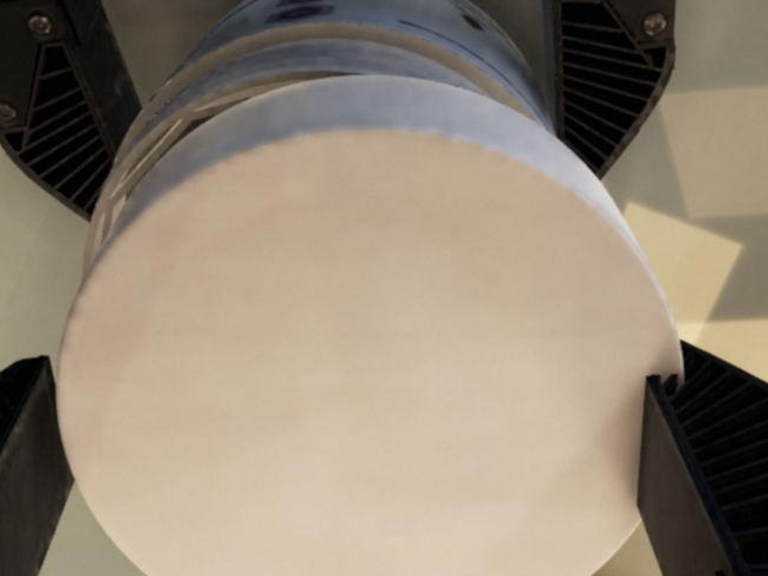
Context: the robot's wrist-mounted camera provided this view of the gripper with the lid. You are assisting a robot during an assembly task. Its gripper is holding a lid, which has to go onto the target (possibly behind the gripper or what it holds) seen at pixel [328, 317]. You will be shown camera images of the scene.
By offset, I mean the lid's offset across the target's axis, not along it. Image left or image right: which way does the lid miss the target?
Image right
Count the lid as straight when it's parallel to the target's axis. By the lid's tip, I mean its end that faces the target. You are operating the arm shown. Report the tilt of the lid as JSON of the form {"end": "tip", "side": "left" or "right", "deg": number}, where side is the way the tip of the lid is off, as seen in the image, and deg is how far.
{"end": "tip", "side": "left", "deg": 4}
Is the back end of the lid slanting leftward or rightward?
It slants rightward.
